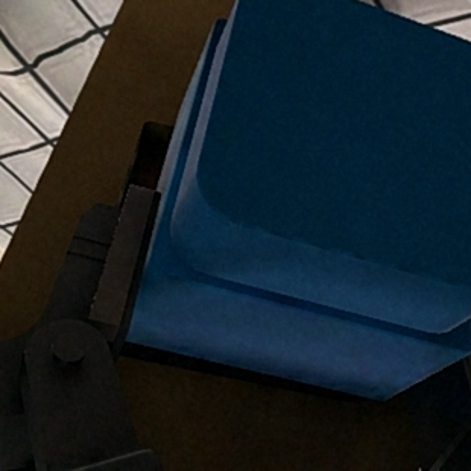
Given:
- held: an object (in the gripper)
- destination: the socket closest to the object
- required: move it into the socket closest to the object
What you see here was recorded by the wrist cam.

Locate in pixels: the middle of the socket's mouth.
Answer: (242, 245)
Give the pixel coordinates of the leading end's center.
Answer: (275, 240)
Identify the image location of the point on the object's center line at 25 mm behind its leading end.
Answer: (312, 193)
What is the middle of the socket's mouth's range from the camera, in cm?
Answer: 17.8 cm
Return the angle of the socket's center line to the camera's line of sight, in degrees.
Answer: 34
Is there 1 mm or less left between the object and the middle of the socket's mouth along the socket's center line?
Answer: no
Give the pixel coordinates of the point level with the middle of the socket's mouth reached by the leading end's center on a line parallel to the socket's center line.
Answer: (266, 259)
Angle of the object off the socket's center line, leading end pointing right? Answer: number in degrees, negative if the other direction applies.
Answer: -6
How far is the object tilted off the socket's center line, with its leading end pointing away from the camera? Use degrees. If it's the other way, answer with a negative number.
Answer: 5
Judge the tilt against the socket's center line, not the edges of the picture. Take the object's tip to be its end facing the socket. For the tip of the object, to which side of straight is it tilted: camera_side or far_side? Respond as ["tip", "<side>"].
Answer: ["tip", "far_side"]
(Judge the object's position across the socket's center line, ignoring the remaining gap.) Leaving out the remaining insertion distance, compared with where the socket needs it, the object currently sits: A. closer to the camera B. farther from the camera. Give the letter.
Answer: A
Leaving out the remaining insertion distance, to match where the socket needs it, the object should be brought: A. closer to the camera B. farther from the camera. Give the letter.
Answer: B
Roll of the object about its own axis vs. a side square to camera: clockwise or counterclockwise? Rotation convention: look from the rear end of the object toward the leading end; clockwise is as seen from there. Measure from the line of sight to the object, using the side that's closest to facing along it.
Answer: counterclockwise
